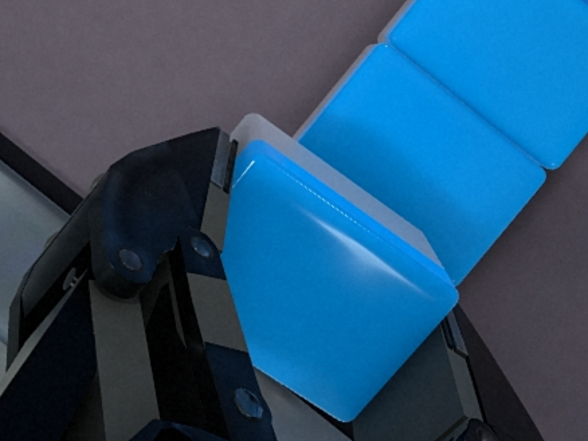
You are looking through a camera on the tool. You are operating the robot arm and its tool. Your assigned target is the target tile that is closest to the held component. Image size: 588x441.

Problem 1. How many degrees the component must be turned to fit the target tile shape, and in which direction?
2° clockwise
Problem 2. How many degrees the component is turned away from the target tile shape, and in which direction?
2° counterclockwise
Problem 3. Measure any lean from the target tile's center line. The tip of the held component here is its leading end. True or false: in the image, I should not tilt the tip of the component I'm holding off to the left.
True
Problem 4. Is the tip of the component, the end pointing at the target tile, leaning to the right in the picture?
No
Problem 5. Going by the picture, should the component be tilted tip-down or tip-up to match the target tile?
tip-down
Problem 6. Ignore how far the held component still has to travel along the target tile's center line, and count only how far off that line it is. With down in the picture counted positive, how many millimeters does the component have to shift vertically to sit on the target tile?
-14.0 mm
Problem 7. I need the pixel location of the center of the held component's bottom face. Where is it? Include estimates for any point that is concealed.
(291, 233)
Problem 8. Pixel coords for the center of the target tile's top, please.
(419, 165)
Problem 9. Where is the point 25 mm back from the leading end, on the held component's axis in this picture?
(304, 292)
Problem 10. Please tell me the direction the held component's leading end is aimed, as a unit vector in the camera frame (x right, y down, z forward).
[-0.07, -0.23, 0.97]
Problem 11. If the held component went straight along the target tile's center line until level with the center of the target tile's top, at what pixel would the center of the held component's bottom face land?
(291, 223)
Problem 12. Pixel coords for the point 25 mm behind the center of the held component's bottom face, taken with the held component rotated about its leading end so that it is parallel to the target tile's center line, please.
(292, 263)
